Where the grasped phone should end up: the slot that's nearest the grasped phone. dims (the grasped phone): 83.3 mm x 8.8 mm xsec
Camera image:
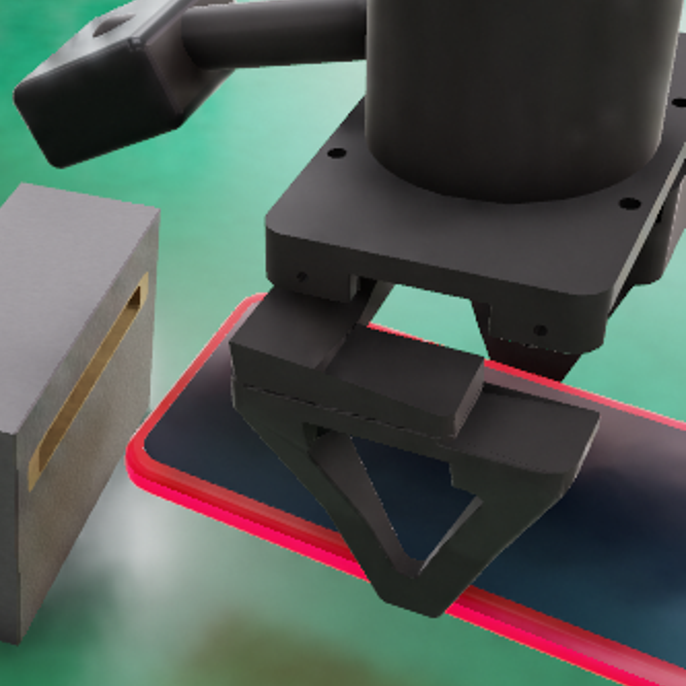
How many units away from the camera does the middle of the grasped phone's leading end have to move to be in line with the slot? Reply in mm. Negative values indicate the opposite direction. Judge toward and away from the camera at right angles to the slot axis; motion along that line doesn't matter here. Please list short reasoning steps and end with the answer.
Leading end at (186, 375), slot at (93, 371)
Gap along the axis ≈ 26.9 mm
Pushed straight in, it lands at (94, 354)
Its miss has a component of 3.3 px towards the camera
Scale that way ≈ 0.94 px/mm
Offset = 3.3 / 0.94 = 3.5 mm
Answer: 3.5
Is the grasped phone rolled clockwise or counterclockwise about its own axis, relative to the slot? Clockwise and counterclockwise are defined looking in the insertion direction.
counterclockwise
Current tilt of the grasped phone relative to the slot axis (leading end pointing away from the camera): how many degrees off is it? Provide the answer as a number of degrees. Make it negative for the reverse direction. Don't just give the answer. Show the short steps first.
If it were straight, the grasped phone would be seen about 79° from end-on
It's seen about 71° from end-on
Its rear end leans 79 - 71 = 8° towards the camera, so its leading end points away from the camera
Answer: 8
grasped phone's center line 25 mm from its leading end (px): (270, 405)
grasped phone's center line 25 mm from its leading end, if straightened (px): (275, 395)
